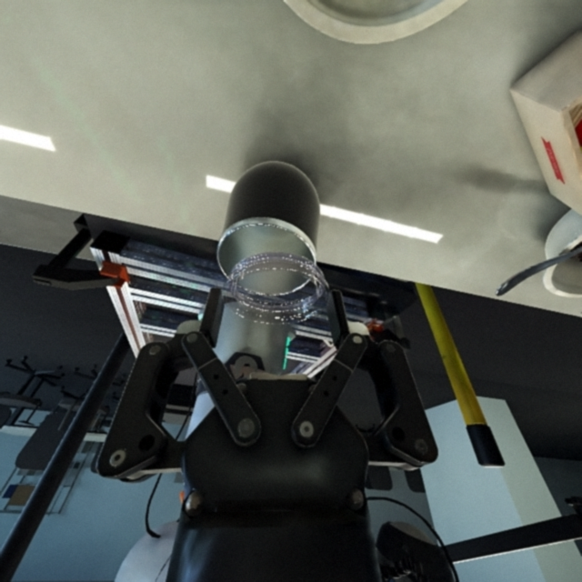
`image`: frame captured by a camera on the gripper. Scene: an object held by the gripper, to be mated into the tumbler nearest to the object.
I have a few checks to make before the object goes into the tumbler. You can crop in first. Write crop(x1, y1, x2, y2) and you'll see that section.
crop(140, 130, 370, 360)
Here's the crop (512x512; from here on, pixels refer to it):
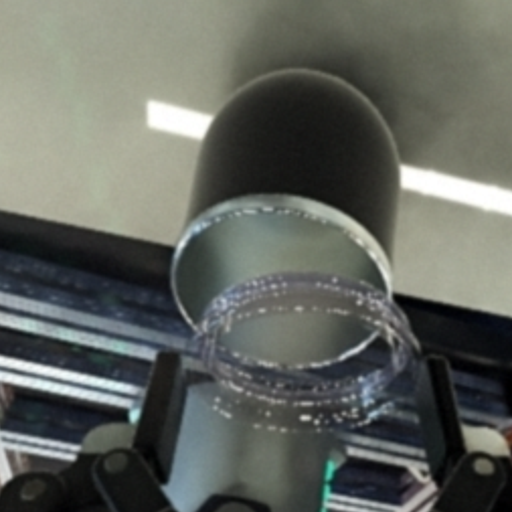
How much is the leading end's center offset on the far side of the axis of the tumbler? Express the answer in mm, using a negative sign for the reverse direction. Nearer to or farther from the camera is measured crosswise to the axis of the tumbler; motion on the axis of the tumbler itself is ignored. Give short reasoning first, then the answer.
Leading end at (305, 338), tumbler at (281, 300)
Gap along the axis ≈ 13.6 mm
Pushed straight in, it lands at (308, 309)
Its miss has a component of 5.1 px away from the camera
Scale that way ≈ 1.95 px/mm
Offset = 5.1 / 1.95 = 2.6 mm
So: 2.6
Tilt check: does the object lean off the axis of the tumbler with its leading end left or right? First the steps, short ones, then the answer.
Leading end at (305, 338)
10 mm back along its center line: (304, 362)
If it were straight, that would be at (302, 360)
The difference has a component of 2.3 px right
At about 2.99 px/mm, that's 2.3 / 2.99 = 0.8 mm
Its tail end leans asin(0.8 / 10) = 5° that way, so its leading end points left
So: left
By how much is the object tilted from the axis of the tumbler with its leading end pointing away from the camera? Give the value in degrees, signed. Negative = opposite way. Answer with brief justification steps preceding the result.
If it were straight, the object would be seen about 49° from end-on
It's seen about 54° from end-on
Its tail end leans 54 - 49 = 5° away from the camera, so its leading end points towards the camera
So: -5
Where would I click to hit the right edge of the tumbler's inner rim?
(384, 315)
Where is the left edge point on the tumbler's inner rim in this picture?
(175, 285)
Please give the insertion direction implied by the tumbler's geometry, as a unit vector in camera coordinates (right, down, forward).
[0.05, -0.77, 0.63]
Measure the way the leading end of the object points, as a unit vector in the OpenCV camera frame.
[-0.01, -0.83, 0.56]
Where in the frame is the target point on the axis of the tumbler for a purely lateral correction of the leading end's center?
(277, 329)
